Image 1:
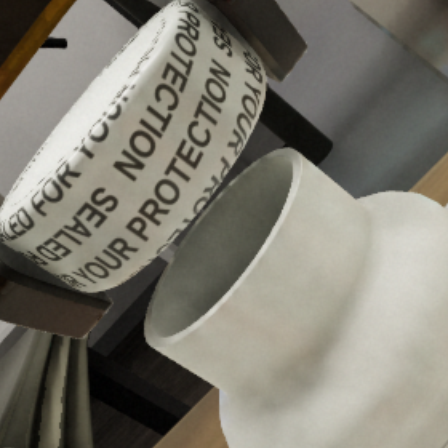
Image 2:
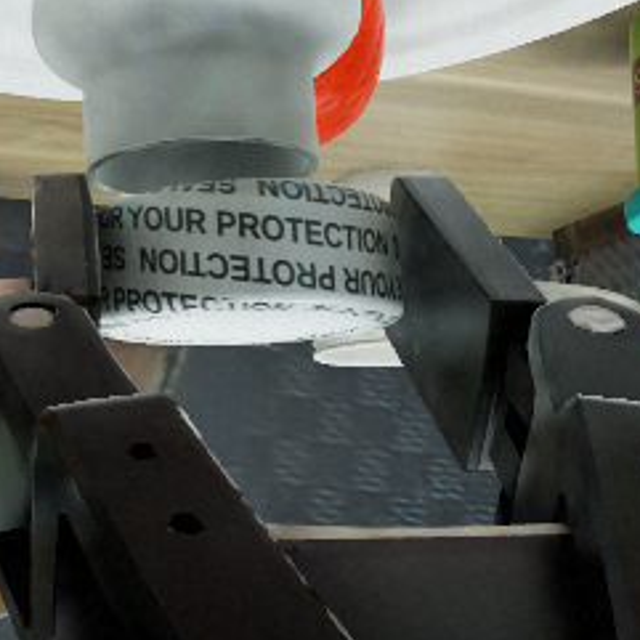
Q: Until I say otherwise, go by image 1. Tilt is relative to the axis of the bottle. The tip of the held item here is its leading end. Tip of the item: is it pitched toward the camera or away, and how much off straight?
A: Away, 1.6°
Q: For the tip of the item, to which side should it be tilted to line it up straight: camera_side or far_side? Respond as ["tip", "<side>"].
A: ["tip", "camera_side"]
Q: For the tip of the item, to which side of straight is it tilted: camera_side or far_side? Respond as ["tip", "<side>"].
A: ["tip", "far_side"]
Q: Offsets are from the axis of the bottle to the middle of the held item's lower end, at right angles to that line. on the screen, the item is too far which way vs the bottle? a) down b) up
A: b
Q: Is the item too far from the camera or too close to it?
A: Too far from the camera, by 8.0 mm.
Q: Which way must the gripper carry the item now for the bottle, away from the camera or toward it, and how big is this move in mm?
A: Toward the camera, 8.0 mm.
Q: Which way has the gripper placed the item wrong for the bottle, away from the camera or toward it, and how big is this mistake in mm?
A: Away from the camera, 8.0 mm.
